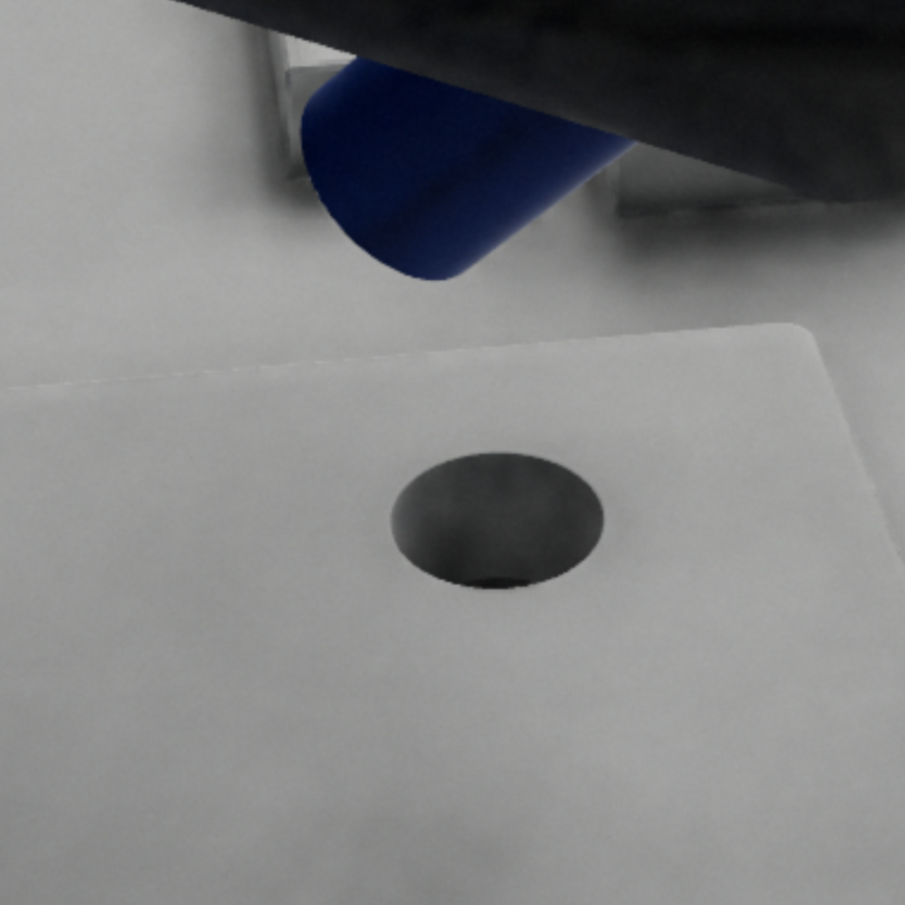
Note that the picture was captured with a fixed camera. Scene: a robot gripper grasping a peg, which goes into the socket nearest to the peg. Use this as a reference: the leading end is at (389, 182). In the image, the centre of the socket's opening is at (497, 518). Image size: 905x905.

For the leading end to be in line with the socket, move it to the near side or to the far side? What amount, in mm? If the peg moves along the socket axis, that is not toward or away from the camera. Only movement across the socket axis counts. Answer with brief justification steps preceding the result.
Leading end at (389, 182), socket at (497, 518)
Gap along the axis ≈ 37.0 mm
Pushed straight in, it lands at (402, 584)
Its miss has a component of 63.6 px to the near side
Scale that way ≈ 8.24 px/mm
Offset = 63.6 / 8.24 = 7.7 mm
Final answer: Far side, 7.7 mm

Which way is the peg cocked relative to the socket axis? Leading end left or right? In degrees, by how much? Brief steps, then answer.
Leading end at (389, 182)
10 mm back along its center line: (483, 109)
If it were straight, that would be at (385, 58)
The difference has a component of 96.3 px right
At about 14.93 px/mm, that's 96.3 / 14.93 = 6.5 mm
Its rear end leans asin(6.5 / 10) = 41° that way, so its leading end points left
Final answer: Left, 41°

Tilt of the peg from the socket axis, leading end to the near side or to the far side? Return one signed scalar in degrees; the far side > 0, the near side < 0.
17

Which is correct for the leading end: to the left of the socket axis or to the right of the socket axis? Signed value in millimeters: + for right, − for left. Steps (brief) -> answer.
Leading end at (389, 182), socket at (497, 518)
Gap along the axis ≈ 37.0 mm
Pushed straight in, it lands at (402, 584)
Its miss has a component of 95.9 px left
Scale that way ≈ 12.81 px/mm
Offset = 95.9 / 12.81 = 7.5 mm
Final answer: -7.5
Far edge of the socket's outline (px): (494, 452)
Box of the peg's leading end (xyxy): [296, 83, 478, 284]
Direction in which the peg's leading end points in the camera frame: [-0.72, 0.47, 0.52]
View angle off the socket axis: 50°
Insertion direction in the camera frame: [-0.07, 0.81, 0.59]
